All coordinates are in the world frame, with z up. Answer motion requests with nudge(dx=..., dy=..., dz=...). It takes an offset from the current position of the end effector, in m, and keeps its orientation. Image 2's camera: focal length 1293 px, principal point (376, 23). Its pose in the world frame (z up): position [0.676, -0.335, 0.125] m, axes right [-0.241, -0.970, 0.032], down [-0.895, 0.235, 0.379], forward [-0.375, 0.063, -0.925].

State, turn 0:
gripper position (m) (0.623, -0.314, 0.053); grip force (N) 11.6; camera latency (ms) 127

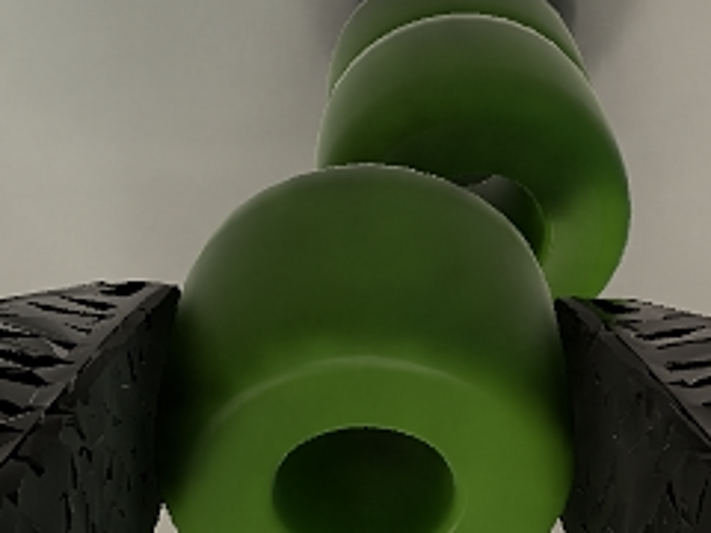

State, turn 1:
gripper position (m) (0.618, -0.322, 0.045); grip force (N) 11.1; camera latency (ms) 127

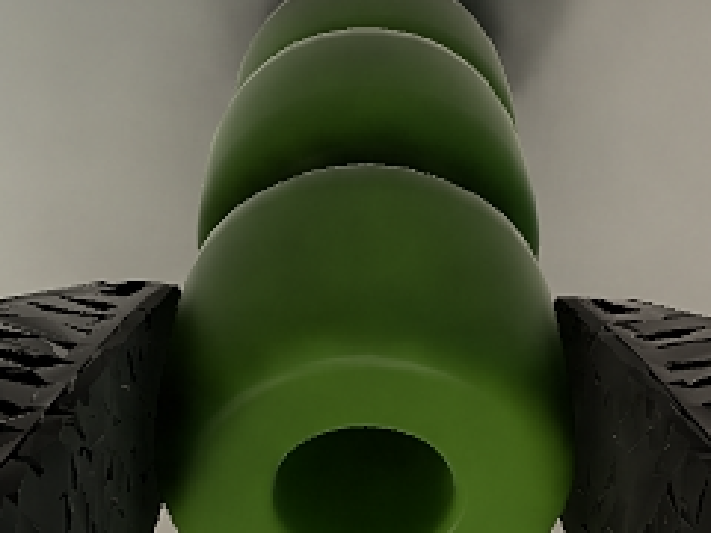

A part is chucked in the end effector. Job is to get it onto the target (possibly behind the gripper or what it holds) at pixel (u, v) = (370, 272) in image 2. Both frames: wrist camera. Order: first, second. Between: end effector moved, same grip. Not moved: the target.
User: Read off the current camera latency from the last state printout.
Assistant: 127 ms
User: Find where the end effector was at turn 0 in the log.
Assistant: (0.623, -0.314, 0.053)
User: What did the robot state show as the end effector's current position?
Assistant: (0.618, -0.322, 0.045)
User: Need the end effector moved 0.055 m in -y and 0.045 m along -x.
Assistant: nudge(dx=-0.045, dy=-0.055, dz=0.000)
